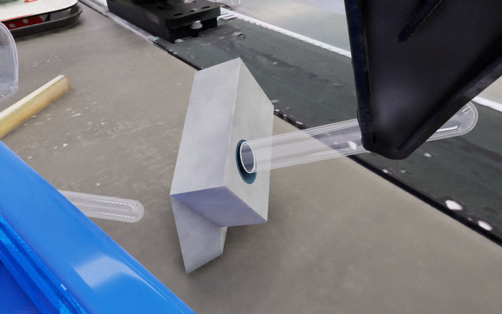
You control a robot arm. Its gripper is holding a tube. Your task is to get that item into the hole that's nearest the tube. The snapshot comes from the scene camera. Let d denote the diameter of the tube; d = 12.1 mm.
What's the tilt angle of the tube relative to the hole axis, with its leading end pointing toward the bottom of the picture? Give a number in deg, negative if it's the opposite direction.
0
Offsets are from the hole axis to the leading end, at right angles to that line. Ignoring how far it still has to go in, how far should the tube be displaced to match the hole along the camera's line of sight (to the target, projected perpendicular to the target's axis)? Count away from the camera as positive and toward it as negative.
+4.4 mm
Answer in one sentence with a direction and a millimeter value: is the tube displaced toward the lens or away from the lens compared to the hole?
It is displaced 4.4 mm toward the lens.
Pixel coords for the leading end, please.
[247, 157]
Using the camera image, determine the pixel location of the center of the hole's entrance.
[246, 161]
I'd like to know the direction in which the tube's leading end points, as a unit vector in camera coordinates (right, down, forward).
[-0.89, 0.17, 0.41]
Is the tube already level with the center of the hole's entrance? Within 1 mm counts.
No
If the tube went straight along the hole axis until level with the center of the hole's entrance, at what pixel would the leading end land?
[241, 158]
